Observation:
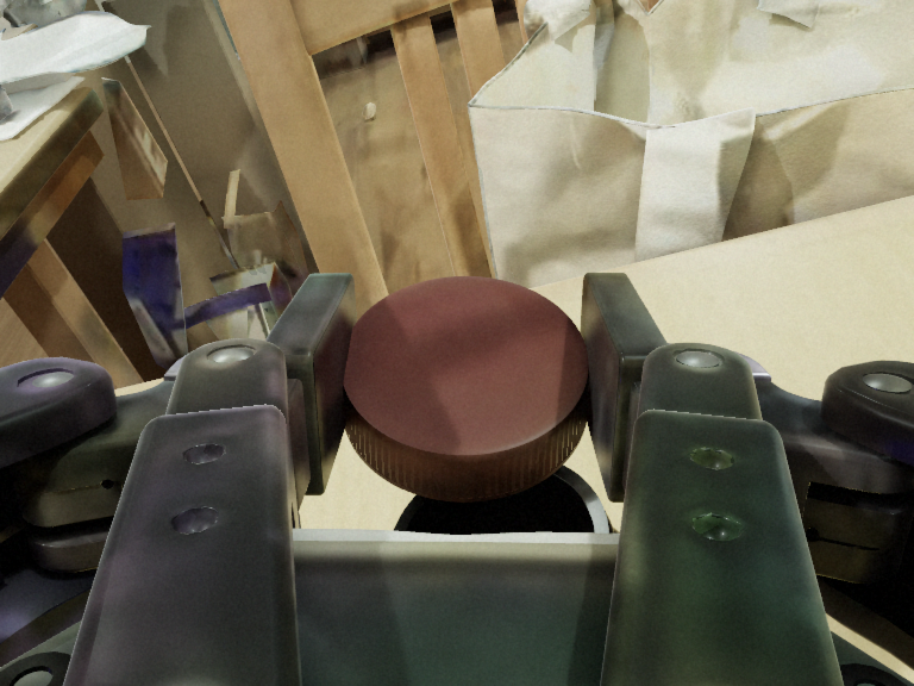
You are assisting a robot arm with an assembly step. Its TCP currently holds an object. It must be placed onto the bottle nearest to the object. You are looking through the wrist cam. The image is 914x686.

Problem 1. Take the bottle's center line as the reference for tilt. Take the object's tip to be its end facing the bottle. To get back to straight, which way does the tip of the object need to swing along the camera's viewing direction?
Toward the camera
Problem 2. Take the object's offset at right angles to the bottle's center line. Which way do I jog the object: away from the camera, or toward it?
toward
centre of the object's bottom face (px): [464, 398]
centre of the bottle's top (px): [494, 538]
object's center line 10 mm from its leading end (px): [464, 358]
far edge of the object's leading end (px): [439, 317]
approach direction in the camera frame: [0.24, 0.75, 0.61]
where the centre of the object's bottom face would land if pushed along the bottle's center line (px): [476, 434]
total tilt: 14°
